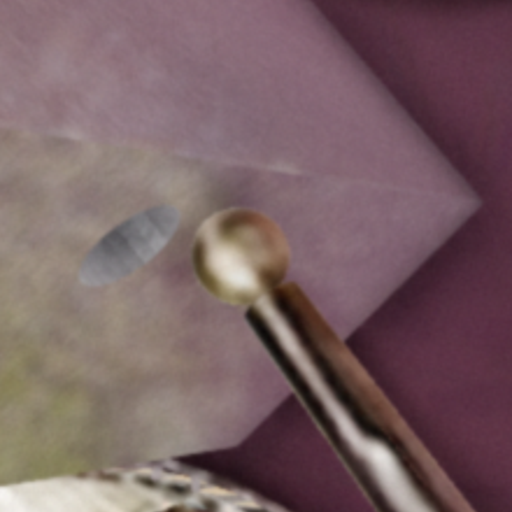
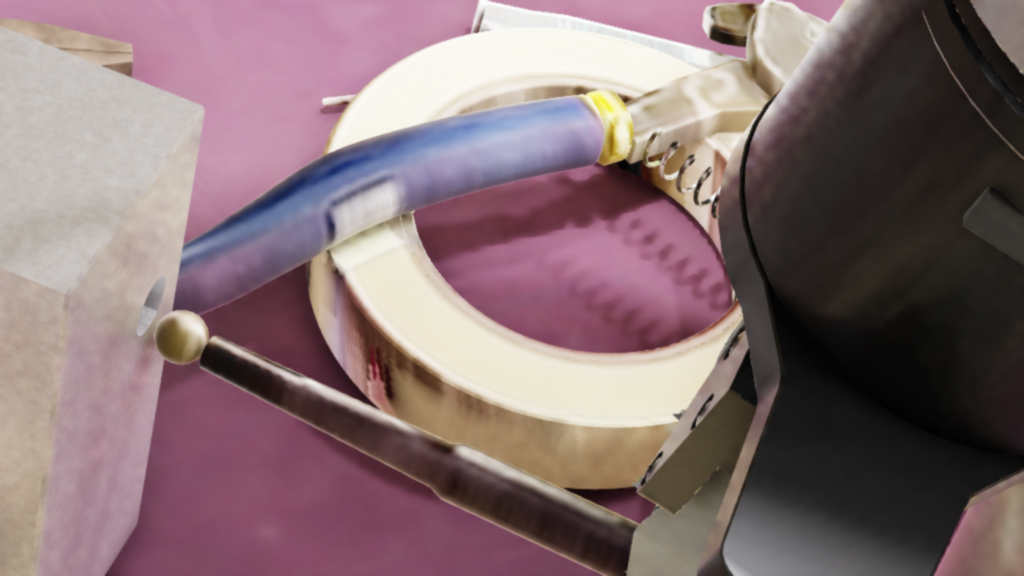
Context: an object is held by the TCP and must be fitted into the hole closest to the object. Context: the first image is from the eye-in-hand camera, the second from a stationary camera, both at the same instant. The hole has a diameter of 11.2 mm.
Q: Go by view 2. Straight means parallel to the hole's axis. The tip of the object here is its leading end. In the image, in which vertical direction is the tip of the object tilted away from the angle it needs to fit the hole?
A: Up
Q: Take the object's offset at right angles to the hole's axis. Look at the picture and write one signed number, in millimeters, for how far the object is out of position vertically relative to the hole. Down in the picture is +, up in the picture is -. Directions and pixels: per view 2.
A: +2.8 mm
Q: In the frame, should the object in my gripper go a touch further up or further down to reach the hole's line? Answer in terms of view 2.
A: up
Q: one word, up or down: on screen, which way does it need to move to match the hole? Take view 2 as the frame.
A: up
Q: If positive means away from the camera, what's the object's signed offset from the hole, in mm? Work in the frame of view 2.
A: +9.7 mm
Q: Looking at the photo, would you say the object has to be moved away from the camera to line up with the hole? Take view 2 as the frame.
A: No
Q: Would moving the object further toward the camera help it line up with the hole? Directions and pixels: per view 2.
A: Yes
